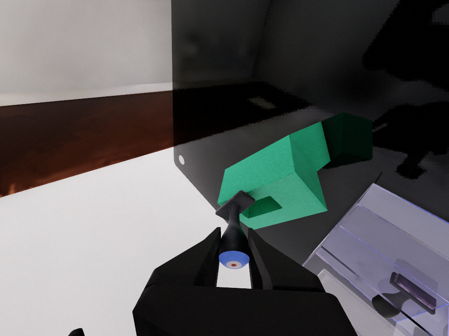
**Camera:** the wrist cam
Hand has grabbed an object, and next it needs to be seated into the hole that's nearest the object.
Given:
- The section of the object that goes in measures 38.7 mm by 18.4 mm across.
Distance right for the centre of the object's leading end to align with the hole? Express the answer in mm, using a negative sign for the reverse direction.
23.4

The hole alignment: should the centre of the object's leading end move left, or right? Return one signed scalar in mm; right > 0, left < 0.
23.4

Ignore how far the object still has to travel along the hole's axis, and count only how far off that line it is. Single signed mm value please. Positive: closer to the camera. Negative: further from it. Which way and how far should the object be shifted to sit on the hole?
-12.4

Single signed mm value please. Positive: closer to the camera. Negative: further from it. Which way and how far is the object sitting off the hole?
12.4

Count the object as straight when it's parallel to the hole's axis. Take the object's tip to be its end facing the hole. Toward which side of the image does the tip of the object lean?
Left

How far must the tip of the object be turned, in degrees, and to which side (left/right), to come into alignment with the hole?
6 degrees, right

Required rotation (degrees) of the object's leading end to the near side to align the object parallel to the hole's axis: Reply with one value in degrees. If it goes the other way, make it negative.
8

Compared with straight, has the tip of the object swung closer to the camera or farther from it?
farther

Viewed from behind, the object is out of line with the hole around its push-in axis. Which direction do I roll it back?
Clockwise

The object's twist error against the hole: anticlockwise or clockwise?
The twist error is anticlockwise.
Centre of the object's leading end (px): (234, 201)
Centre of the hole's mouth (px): (258, 208)
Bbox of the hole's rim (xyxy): [234, 195, 283, 218]
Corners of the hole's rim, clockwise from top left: (234, 208), (270, 195), (283, 208), (247, 218)
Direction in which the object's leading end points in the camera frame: [0.06, -0.59, 0.80]
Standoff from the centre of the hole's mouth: 3.9 mm
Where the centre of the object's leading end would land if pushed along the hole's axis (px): (235, 198)
